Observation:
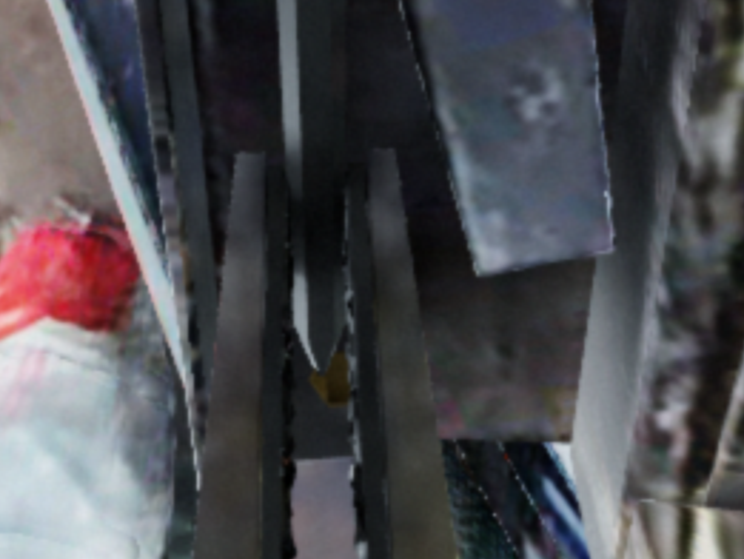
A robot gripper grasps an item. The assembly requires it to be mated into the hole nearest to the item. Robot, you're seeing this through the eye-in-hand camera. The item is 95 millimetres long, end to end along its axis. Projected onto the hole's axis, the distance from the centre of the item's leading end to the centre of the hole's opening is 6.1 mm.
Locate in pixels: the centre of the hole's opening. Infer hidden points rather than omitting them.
[343, 377]

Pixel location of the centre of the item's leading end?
[321, 373]

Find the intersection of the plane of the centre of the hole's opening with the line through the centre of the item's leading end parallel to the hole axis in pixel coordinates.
[321, 397]

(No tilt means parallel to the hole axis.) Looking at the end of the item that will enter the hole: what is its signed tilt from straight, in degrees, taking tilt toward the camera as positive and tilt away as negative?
-5°

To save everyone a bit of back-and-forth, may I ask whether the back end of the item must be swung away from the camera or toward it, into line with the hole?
Away

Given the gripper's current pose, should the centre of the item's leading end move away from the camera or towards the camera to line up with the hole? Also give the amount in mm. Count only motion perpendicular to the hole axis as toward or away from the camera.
3.7 mm away

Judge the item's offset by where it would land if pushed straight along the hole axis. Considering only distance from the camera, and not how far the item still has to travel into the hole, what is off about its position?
It is too close to the camera

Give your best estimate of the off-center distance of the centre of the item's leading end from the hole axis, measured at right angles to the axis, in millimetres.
5.1

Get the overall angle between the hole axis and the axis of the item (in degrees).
5
